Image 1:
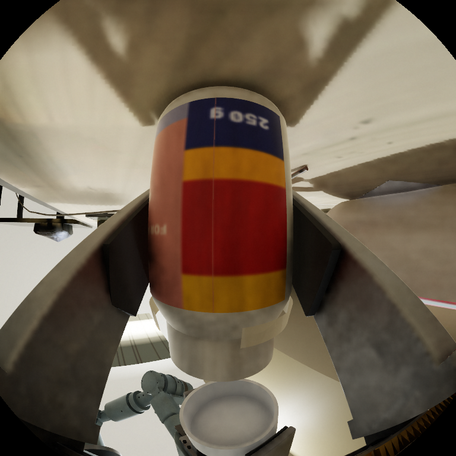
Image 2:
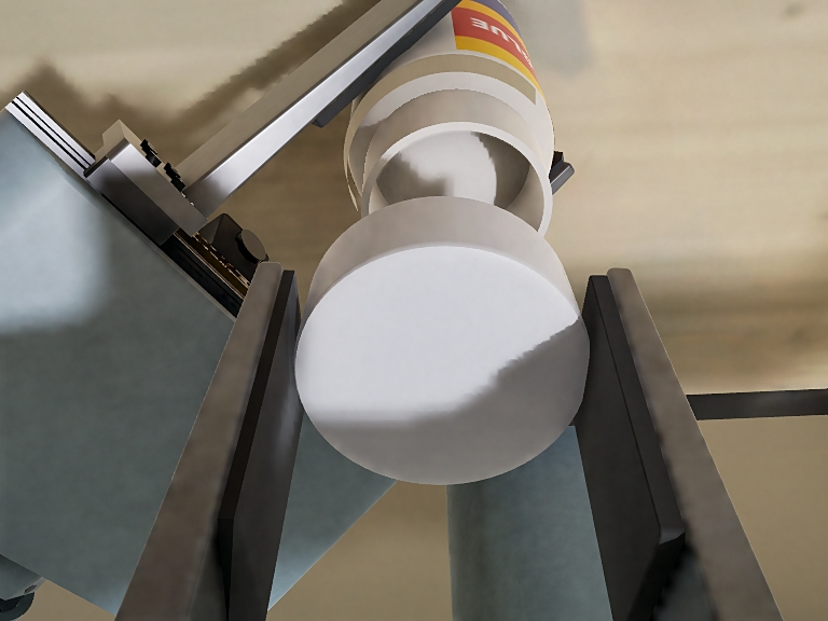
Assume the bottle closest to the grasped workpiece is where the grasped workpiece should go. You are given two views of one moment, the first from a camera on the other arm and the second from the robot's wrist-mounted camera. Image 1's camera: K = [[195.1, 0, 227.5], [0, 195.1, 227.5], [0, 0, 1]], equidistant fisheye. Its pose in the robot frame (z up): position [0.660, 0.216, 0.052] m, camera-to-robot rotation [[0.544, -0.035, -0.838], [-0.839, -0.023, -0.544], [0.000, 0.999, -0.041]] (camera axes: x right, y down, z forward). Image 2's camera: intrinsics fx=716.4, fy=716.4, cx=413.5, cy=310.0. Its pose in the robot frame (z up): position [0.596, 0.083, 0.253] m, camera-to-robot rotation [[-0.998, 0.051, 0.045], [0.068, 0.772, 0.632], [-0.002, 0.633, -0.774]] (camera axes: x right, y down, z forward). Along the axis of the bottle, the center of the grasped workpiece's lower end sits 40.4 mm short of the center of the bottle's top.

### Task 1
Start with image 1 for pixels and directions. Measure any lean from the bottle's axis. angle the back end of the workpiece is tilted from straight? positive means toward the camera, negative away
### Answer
-5°
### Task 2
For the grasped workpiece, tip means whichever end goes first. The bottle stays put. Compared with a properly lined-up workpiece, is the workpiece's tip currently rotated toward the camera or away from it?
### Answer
The tip is rotated 5° toward the camera.
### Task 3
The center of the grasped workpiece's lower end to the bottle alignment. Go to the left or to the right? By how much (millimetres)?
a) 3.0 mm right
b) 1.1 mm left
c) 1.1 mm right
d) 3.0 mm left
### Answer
d
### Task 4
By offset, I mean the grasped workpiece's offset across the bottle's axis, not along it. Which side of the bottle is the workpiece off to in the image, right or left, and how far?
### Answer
Right, 3.0 mm
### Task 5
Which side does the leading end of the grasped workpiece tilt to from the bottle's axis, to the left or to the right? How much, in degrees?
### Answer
7° left
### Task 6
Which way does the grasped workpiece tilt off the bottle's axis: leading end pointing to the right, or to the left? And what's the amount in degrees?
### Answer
7° left
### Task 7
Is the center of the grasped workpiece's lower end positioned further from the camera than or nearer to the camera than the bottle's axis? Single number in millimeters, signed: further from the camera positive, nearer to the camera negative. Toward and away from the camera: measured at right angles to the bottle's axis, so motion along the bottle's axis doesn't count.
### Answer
-4.2
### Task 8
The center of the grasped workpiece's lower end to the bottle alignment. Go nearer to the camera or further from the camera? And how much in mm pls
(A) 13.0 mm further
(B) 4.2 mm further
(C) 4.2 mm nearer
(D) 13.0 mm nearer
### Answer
B
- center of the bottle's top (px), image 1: (221, 349)
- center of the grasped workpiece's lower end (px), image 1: (228, 409)
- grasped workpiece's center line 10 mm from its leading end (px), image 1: (230, 418)
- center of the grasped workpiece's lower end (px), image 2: (439, 319)
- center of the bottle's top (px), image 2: (456, 212)
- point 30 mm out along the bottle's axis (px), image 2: (462, 287)
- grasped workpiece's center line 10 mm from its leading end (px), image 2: (440, 347)
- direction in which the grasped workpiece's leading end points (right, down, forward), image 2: [0.00, -0.52, 0.86]
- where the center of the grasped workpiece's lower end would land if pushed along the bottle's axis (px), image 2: (435, 212)
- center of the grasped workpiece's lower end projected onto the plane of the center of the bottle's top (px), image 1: (228, 353)
